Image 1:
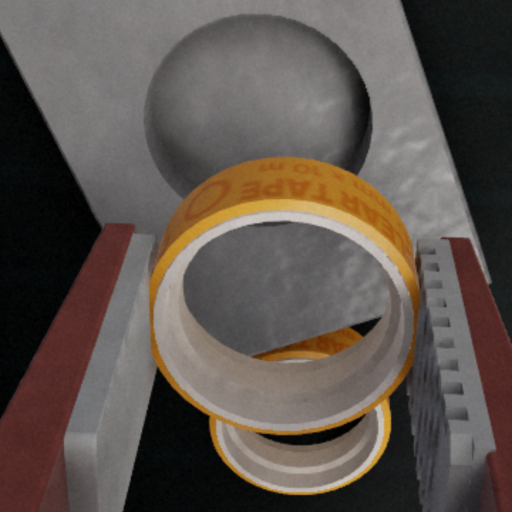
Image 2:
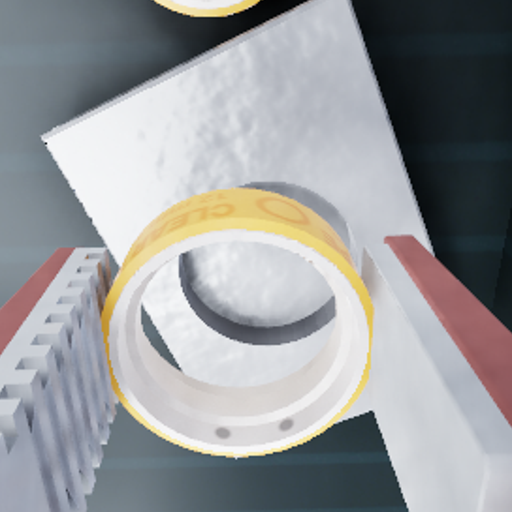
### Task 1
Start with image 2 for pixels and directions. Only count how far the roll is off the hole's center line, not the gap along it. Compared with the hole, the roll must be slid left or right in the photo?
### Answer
Right

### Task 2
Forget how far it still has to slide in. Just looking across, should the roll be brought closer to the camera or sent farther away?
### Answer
farther away

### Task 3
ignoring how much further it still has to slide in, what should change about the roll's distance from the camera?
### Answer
make it farther
